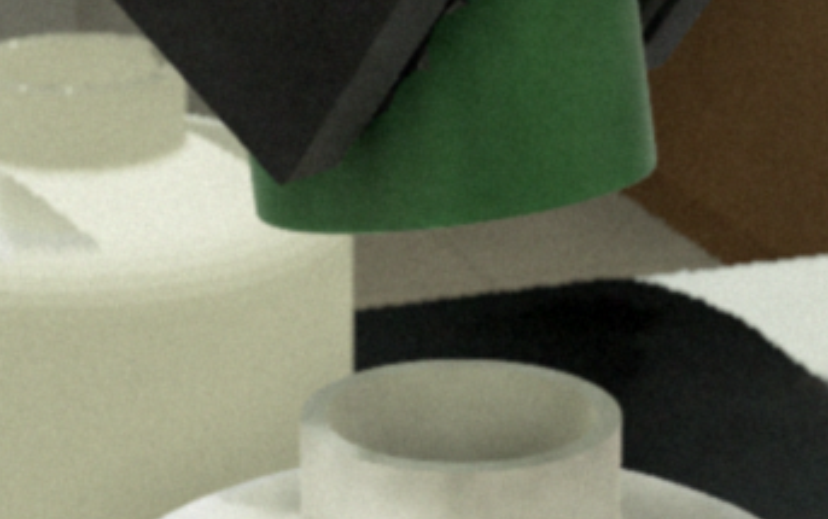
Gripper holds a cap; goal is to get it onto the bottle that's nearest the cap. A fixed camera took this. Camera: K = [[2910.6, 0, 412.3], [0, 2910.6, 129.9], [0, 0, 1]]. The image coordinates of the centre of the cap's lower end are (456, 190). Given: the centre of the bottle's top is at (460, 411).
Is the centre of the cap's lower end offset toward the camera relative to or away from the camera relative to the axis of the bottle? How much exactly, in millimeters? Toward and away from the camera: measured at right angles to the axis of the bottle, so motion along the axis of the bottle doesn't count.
Toward, 0.2 mm
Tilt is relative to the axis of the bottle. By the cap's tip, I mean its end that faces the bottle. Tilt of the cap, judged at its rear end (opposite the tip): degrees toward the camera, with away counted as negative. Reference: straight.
-7°
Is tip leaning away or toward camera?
toward
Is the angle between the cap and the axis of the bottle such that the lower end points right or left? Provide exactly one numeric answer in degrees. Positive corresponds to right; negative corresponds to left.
8
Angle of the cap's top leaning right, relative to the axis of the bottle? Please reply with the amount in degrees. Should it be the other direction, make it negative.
-8
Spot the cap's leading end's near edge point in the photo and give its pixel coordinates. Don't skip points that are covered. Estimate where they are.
(452, 228)
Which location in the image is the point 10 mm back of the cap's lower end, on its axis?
(440, 66)
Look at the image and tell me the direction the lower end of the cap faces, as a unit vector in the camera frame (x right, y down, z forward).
[0.13, 0.98, 0.15]
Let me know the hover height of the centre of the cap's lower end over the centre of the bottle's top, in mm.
18.8 mm
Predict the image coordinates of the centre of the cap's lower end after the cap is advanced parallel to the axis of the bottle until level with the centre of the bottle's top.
(455, 412)
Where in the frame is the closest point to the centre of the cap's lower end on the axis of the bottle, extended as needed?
(461, 189)
